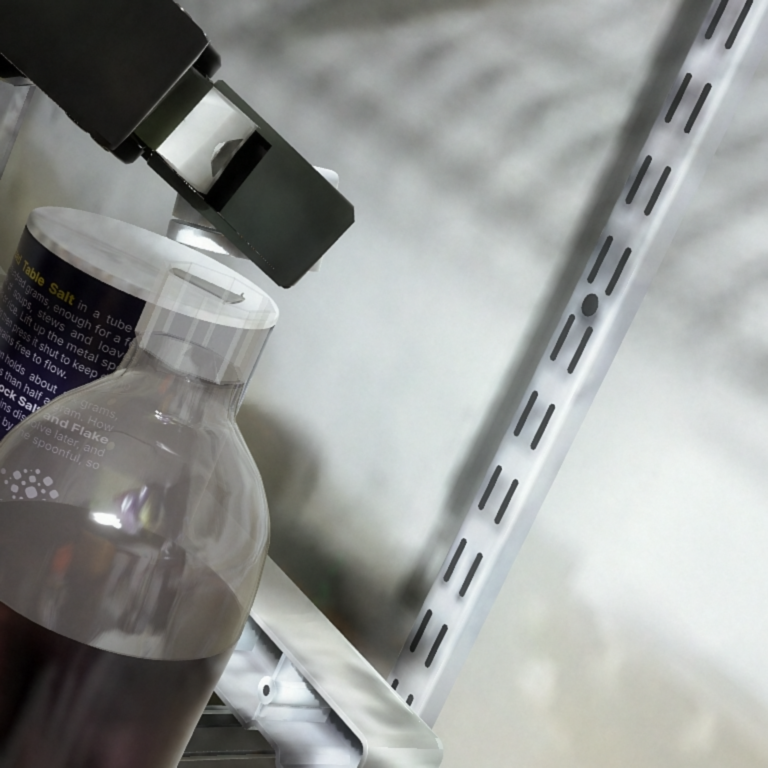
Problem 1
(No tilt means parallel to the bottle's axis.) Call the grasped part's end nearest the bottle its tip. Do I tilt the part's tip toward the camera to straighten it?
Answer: No.
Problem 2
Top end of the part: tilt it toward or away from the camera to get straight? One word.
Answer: toward
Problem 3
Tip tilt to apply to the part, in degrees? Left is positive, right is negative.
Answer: +10°
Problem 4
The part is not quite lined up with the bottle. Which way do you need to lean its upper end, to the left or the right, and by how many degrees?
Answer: To the right, 10°
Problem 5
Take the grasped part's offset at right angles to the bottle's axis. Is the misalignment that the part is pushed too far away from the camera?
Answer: No
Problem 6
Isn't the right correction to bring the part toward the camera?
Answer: No
